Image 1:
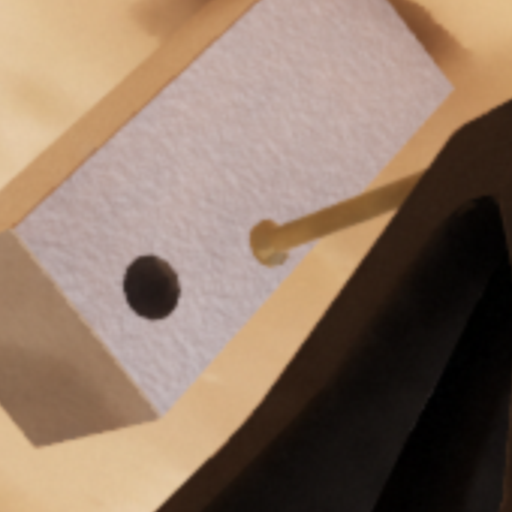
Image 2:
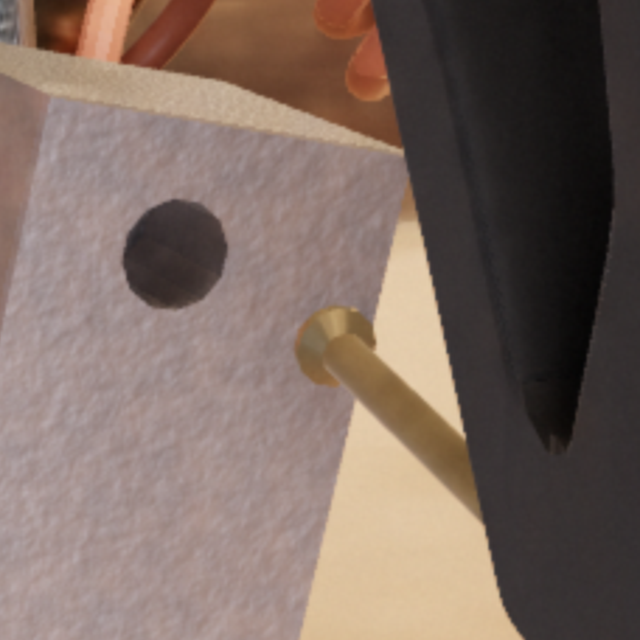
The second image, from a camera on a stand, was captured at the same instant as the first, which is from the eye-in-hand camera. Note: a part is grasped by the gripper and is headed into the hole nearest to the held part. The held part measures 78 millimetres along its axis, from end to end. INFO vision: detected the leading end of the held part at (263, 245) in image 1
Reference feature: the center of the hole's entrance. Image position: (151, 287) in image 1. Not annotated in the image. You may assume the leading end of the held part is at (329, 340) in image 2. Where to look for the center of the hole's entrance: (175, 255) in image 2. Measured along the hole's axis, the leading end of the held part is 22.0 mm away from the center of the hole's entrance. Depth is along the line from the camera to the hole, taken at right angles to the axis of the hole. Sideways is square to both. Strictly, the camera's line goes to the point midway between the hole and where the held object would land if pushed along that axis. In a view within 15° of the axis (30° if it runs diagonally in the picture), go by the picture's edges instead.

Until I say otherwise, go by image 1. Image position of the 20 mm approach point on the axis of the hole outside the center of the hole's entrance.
(251, 251)
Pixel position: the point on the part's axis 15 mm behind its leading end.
(368, 205)
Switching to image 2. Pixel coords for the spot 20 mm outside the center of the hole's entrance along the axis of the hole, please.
(312, 327)
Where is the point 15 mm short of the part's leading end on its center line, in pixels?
(434, 442)
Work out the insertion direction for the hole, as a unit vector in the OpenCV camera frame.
[-0.32, -0.25, 0.91]
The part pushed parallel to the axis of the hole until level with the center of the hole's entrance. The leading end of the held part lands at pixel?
(175, 258)
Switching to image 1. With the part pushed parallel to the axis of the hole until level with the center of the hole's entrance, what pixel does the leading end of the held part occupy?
(152, 285)
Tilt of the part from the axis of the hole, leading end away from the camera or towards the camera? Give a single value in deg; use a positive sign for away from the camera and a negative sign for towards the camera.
-8
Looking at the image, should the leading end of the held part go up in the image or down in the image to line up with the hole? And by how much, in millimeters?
0 mm
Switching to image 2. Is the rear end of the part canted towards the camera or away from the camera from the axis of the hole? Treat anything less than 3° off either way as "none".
none
